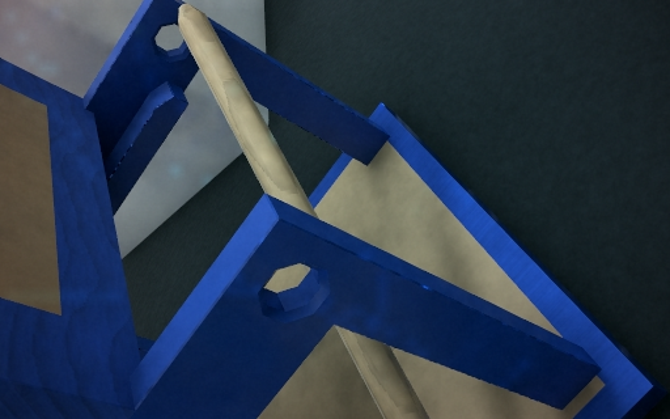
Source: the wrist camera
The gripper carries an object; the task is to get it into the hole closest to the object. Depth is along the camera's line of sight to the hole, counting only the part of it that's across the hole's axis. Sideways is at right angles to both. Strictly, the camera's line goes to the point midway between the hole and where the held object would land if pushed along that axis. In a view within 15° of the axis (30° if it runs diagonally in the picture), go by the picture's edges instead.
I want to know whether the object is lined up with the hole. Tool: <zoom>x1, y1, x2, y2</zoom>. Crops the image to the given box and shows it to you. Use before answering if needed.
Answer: <zoom>130, 0, 270, 140</zoom>
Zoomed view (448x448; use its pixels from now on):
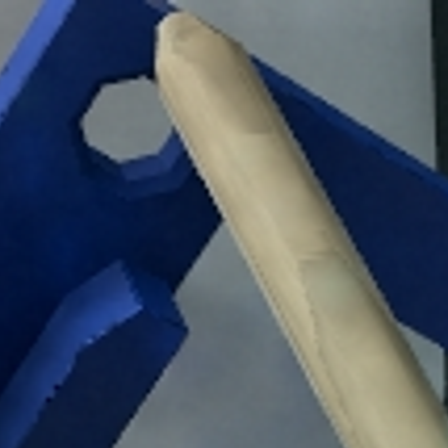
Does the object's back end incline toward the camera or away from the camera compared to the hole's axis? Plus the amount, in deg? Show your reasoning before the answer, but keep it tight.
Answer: If it were straight, the object would be seen about 20° from end-on
It's seen about 47° from end-on
Its back end leans 47 - 20 = 27° away from the camera, so its leading end points toward the camera
Final answer: Away, 27°
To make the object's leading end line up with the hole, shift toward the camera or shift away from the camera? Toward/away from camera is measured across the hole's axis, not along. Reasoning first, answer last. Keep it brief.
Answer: Leading end at [176, 24], hole at [137, 134]
Gap along the axis ≈ 5.1 mm
Pushed straight in, it lands at [165, 6]
Its miss has a component of 99.7 px toward the camera
Scale that way ≈ 10.75 px/mm
Offset = 99.7 / 10.75 = 9.3 mm
Final answer: Away
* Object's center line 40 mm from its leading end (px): [356, 357]
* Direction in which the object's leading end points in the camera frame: [-0.45, -0.80, 0.40]
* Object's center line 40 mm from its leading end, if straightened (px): [277, 190]
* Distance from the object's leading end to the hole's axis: 12.2 mm
